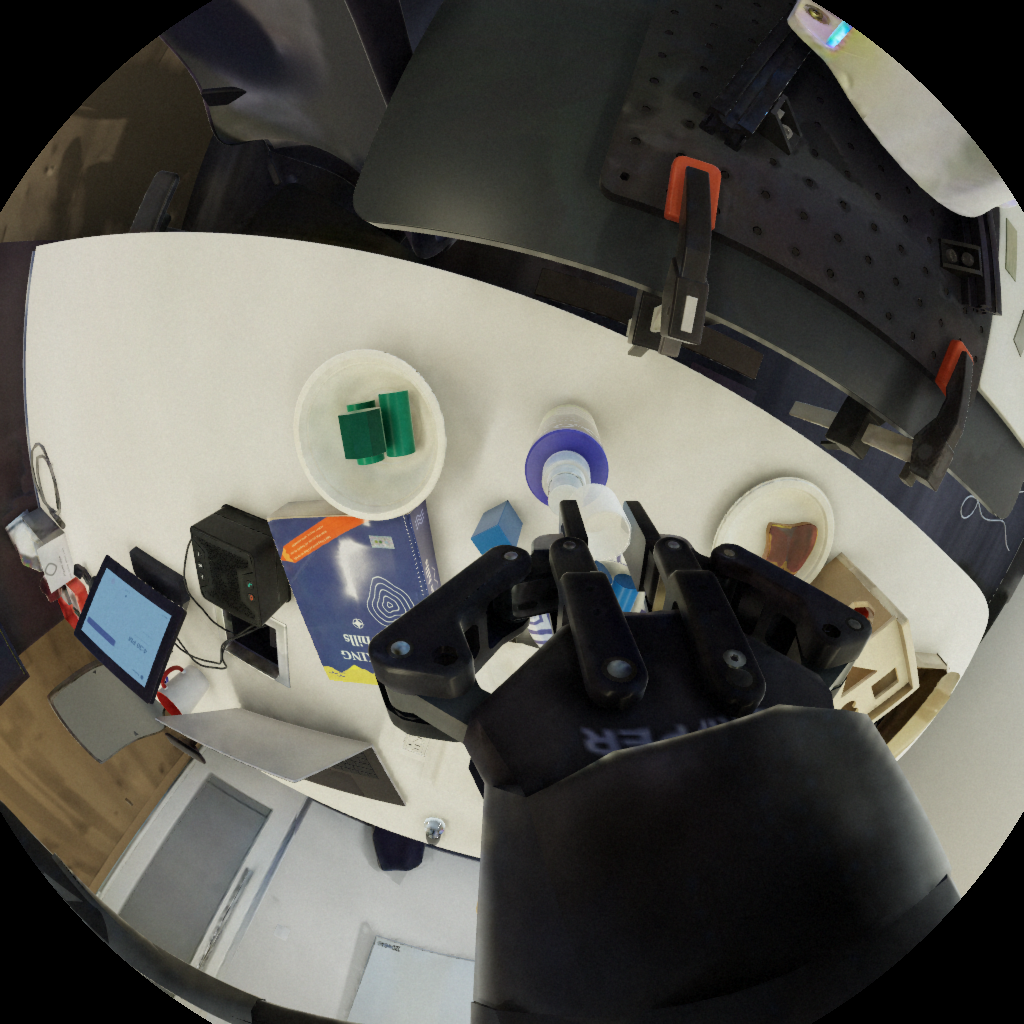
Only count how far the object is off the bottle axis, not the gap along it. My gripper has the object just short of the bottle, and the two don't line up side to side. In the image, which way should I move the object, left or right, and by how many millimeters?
Left, 12.7 mm

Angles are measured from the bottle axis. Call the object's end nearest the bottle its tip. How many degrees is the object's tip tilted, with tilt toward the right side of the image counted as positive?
-7°

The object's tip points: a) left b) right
a

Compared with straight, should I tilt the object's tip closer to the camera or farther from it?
Closer to the camera.

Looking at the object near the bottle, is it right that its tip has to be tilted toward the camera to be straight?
Yes
